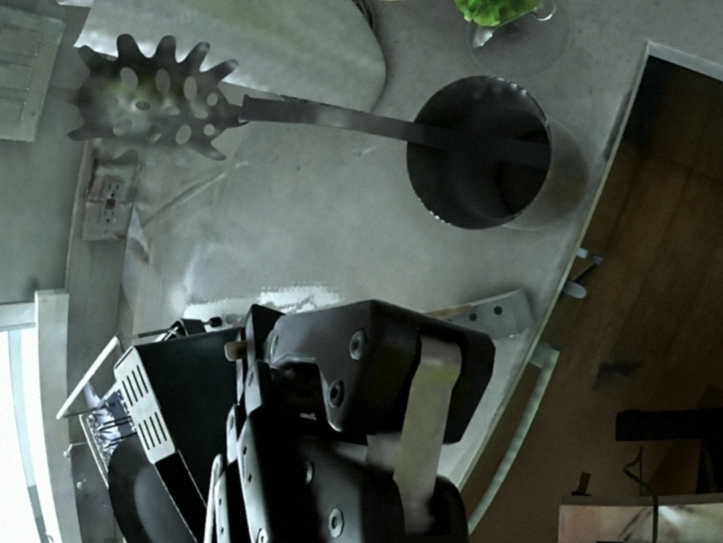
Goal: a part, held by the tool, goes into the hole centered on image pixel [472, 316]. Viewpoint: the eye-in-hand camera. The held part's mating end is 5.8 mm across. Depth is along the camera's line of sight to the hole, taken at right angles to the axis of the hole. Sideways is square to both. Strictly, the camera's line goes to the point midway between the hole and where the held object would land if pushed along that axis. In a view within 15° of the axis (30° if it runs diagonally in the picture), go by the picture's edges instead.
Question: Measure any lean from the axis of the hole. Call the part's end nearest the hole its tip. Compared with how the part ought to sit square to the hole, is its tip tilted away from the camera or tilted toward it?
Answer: Away from the camera
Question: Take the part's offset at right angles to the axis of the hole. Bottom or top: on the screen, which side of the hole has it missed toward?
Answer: top
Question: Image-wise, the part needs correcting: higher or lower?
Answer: Lower
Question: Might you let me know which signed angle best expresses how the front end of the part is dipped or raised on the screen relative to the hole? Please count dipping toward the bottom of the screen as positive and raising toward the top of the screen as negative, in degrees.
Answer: +4°
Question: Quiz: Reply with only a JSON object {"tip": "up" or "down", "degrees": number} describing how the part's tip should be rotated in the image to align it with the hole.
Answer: {"tip": "up", "degrees": 4}
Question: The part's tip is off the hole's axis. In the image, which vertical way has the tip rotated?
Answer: Down
